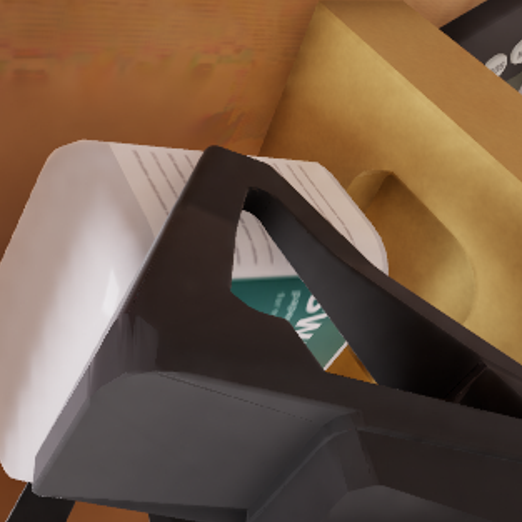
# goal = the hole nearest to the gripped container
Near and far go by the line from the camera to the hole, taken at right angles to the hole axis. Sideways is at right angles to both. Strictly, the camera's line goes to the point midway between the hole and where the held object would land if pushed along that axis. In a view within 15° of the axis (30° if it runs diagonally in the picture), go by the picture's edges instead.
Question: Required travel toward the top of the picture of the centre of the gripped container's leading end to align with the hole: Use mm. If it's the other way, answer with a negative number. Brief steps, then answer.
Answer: Leading end at [281, 296], hole at [369, 301]
Gap along the axis ≈ 20.5 mm
Pushed straight in, it lands at [345, 276]
Its miss has a component of 30.8 px toward the top of the picture
Scale that way ≈ 4.17 px/mm
Offset = 30.8 / 4.17 = 7.4 mm
Answer: -7.4

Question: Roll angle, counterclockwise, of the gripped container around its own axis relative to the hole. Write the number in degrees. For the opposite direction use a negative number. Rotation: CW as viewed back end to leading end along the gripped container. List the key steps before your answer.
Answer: Across its leading end, its midline runs from [242, 233] to [326, 369]
Matched to the hole, that would run from [242, 234] to [327, 368]
So it's rolled about 1° clockwise
Answer: -1

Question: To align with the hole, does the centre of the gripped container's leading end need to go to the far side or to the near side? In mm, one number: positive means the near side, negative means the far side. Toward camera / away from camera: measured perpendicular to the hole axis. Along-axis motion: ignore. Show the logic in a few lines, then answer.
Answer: Leading end at [281, 296], hole at [369, 301]
Gap along the axis ≈ 20.5 mm
Pushed straight in, it lands at [345, 276]
Its miss has a component of 15.0 px to the far side
Scale that way ≈ 2.63 px/mm
Offset = 15.0 / 2.63 = 5.7 mm
Answer: 5.7

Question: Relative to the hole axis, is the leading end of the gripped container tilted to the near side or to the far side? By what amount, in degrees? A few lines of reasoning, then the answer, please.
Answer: If it were straight, the gripped container would be seen about 56° from end-on
It's seen about 47° from end-on
Its back end leans 56 - 47 = 9° to the near side, so its leading end points to the far side
Answer: far side, 9°

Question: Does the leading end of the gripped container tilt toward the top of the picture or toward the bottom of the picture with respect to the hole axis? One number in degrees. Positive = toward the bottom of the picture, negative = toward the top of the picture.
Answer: 9

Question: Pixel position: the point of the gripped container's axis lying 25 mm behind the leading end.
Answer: [196, 302]

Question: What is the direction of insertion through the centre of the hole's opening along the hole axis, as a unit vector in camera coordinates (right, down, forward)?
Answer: [0.83, -0.11, 0.55]

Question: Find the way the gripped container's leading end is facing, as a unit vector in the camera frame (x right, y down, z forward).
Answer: [0.77, 0.09, 0.63]

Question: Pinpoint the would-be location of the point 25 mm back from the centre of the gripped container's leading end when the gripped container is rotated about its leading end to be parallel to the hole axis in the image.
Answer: [190, 323]
